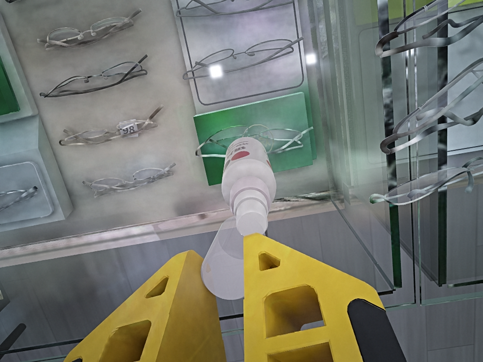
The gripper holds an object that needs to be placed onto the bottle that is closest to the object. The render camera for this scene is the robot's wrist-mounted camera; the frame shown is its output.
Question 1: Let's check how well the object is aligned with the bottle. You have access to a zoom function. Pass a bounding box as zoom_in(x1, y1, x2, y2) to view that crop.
zoom_in(160, 150, 330, 320)
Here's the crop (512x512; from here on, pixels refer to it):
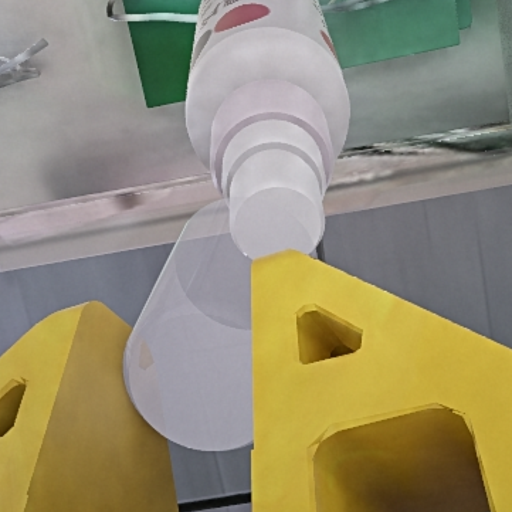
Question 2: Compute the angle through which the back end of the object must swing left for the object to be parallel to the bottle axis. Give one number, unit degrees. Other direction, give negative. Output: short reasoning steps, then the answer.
Leading end at (246, 264)
20 mm back along its center line: (214, 354)
If it were straight, that would be at (244, 363)
The difference has a component of 29.9 px left
At about 10.61 px/mm, that's 29.9 / 10.61 = 2.8 mm
Its back end leans asin(2.8 / 20) = 8° that way, so its leading end points right
Answer: -8
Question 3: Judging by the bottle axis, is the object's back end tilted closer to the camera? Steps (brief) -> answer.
Leading end at (246, 264)
20 mm back along its center line: (214, 354)
If it were straight, that would be at (244, 363)
The difference has a component of 8.0 px closer to the camera
At about 9.24 px/mm, that's 8.0 / 9.24 = 0.9 mm
Its back end leans asin(0.9 / 20) = 3° that way, so its leading end points farther from the camera
Answer: yes
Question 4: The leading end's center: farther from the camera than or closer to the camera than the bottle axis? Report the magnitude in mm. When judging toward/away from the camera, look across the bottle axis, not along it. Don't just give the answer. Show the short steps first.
Leading end at (246, 264), bottle at (277, 227)
Gap along the axis ≈ 19.2 mm
Pushed straight on, it lands at (247, 195)
Its miss has a component of 32.1 px closer to the camera
Scale that way ≈ 6.99 px/mm
Offset = 32.1 / 6.99 = 4.6 mm
Answer: 4.6 mm closer
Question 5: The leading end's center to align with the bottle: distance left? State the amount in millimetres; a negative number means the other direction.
-3.8
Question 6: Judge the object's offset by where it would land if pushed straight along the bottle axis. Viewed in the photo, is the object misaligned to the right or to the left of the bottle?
Left
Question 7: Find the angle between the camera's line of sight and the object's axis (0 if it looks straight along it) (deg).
26
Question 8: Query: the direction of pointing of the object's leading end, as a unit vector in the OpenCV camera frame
[0.15, -0.27, 0.95]
